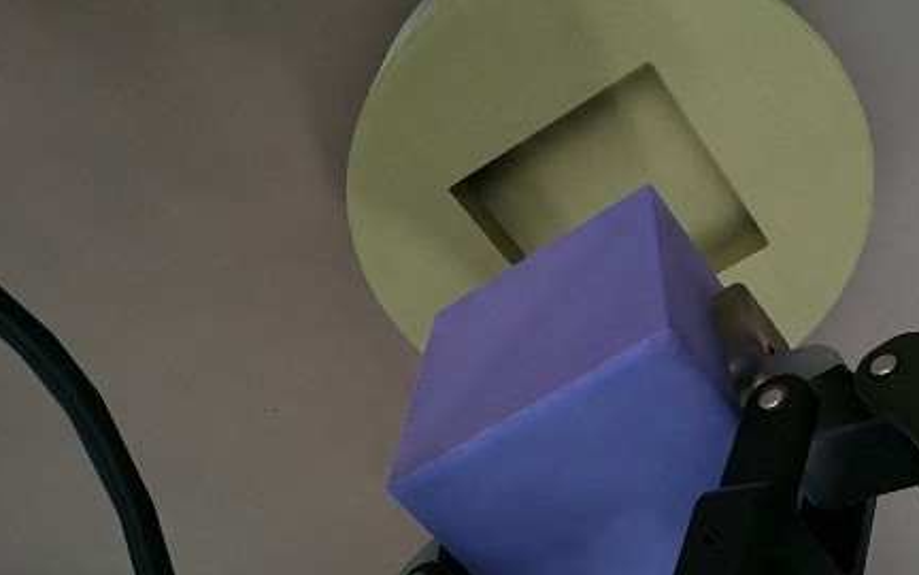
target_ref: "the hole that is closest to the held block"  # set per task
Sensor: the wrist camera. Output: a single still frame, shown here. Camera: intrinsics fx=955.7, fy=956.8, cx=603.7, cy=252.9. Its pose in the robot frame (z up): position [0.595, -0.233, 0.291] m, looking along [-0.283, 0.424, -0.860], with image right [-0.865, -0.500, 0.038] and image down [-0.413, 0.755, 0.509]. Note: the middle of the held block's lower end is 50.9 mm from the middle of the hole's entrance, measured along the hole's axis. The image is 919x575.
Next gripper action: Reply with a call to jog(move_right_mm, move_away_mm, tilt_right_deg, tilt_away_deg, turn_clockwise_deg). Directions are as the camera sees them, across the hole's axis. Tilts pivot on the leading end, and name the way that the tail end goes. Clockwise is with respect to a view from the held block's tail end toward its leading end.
jog(2.9, -6.4, 1, 3, 1)

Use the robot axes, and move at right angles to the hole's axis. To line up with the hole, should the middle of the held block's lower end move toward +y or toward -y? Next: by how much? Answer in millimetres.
-y, 6.9 mm

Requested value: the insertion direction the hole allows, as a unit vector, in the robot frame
[0.00, 0.00, -1.00]

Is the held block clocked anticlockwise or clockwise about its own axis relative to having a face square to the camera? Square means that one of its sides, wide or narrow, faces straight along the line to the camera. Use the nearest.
anticlockwise

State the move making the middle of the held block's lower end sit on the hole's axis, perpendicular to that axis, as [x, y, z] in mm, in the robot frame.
[1.3, -6.9, 0.0]

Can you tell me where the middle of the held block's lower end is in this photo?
[612, 343]

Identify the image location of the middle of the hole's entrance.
[612, 217]

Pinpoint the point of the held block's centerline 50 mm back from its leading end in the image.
[617, 485]

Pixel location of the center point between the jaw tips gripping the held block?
[610, 383]

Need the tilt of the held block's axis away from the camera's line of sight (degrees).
33°

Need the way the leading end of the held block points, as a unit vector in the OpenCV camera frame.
[-0.01, -0.46, 0.89]

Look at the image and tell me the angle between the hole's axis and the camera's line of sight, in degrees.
29°

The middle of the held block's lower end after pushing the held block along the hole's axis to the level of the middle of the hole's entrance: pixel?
[604, 237]
